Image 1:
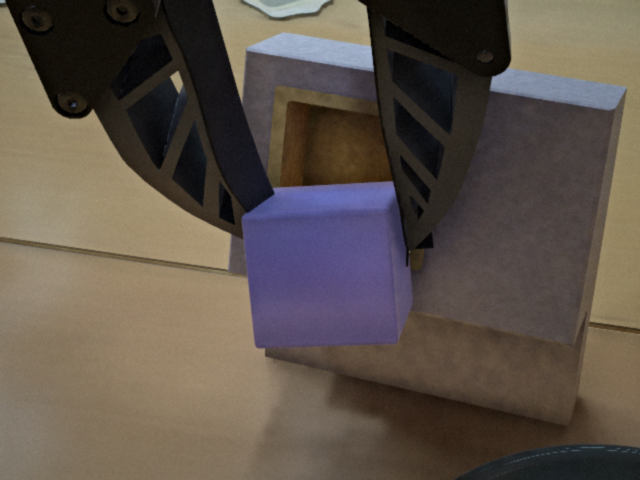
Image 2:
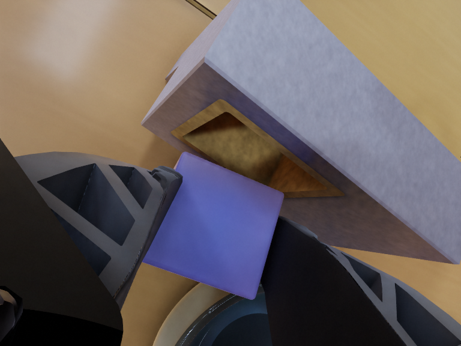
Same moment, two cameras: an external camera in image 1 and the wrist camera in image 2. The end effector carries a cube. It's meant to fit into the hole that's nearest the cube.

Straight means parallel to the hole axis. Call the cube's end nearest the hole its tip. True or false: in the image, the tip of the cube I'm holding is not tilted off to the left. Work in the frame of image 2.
False

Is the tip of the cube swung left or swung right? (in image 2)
It's swung left.

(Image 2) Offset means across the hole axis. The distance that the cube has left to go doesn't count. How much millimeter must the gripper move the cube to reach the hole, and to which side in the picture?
3.7 mm to the right

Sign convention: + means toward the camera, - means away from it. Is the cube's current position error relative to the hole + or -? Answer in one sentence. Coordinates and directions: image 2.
The error is -.

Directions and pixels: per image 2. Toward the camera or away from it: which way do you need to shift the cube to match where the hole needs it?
Toward
